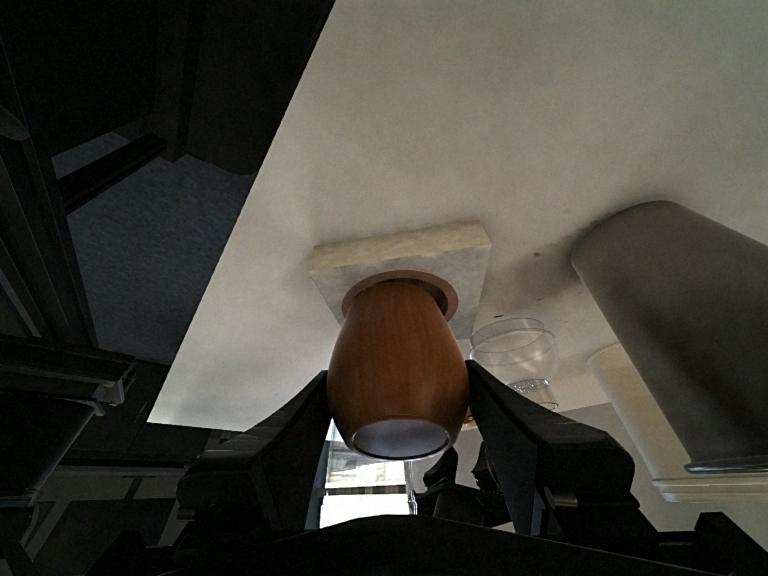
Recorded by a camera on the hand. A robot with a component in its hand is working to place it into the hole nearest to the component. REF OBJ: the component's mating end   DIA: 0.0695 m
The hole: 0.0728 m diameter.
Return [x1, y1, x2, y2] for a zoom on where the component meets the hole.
[250, 200, 580, 530]
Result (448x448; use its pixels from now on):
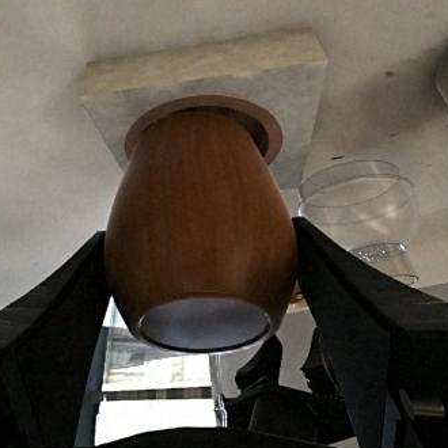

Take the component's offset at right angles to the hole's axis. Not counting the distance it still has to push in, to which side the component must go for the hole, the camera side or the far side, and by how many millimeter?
To the far side, 4.0 mm.

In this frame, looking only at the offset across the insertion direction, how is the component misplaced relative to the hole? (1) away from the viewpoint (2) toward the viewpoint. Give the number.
2

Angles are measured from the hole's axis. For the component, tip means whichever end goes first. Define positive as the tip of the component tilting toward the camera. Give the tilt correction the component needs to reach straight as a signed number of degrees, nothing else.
12

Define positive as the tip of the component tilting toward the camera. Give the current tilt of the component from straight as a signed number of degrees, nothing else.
-12

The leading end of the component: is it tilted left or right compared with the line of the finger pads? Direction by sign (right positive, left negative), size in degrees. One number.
0

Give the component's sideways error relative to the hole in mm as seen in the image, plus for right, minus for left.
-5.0 mm

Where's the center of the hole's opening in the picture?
[203, 150]

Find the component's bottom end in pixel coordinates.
[194, 160]

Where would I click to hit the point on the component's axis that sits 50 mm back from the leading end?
[199, 246]

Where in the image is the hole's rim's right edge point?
[268, 146]

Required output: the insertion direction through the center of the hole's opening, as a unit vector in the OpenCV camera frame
[-0.02, -0.76, 0.65]

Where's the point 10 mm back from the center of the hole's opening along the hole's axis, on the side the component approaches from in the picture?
[204, 165]

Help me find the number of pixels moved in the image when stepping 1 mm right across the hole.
1.8

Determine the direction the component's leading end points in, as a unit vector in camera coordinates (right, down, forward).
[-0.01, -0.60, 0.80]

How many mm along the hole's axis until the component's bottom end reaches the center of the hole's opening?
8.6 mm

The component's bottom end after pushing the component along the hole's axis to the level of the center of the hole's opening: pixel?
[193, 147]
